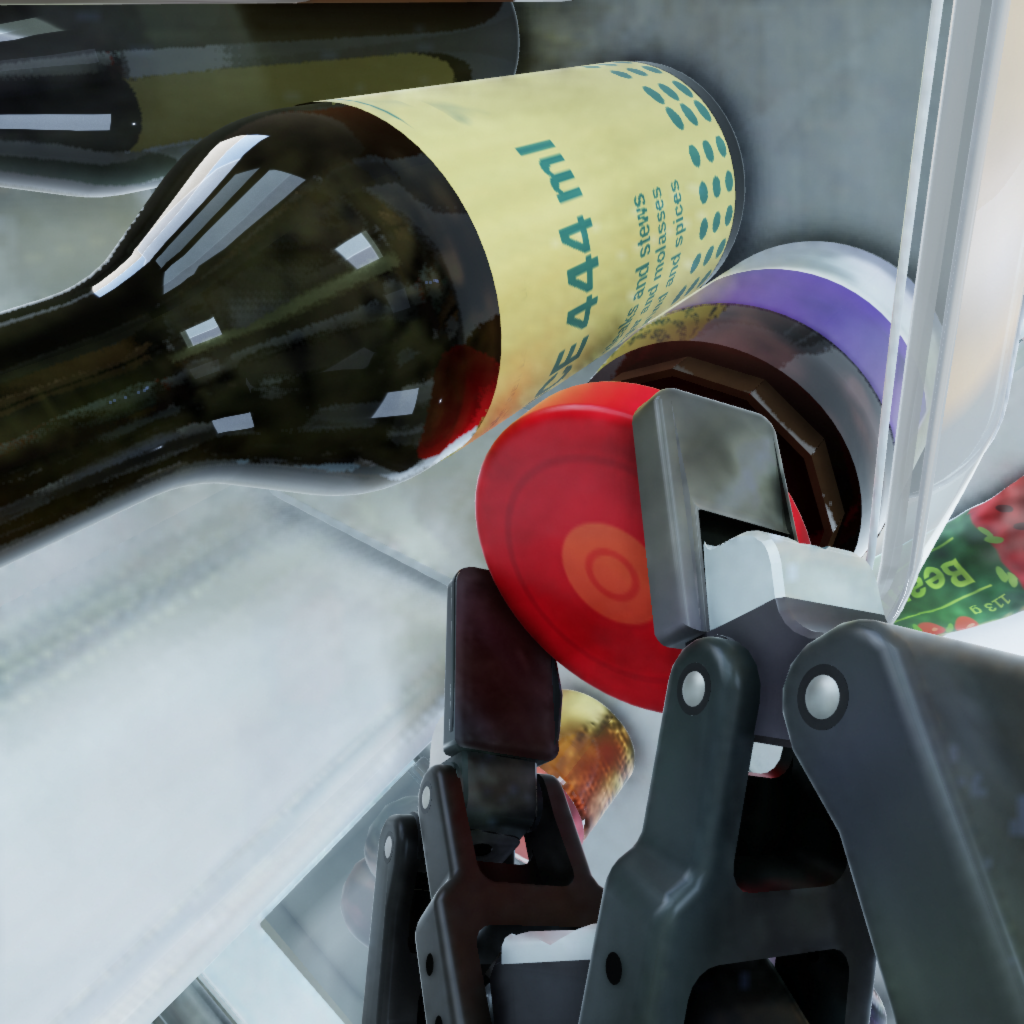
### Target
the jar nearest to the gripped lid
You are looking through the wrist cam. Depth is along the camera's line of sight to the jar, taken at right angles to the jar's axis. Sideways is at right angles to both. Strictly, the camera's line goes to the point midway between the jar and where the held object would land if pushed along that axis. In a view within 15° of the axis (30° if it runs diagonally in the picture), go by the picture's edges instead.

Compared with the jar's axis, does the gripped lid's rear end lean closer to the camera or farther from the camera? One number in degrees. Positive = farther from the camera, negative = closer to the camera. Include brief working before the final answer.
If it were straight, the gripped lid would be seen about 41° from end-on
It's seen about 45° from end-on
Its rear end leans 45 - 41 = 4° farther from the camera, so its leading end points closer to the camera
=> 4

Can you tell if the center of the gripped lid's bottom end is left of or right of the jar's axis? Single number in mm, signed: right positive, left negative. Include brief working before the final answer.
Leading end at [642, 543], jar at [681, 509]
Gap along the axis ≈ 15.4 mm
Pushed straight on, it lands at [678, 507]
Its miss has a component of 3.7 px left
Scale that way ≈ 5.12 px/mm
Offset = 3.7 / 5.12 = 0.7 mm
=> -0.7
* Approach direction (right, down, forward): [0.57, -0.44, 0.69]
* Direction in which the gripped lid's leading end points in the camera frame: [0.59, -0.48, 0.65]
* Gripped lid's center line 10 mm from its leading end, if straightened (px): [616, 569]
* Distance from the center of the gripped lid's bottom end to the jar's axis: 0.7 mm
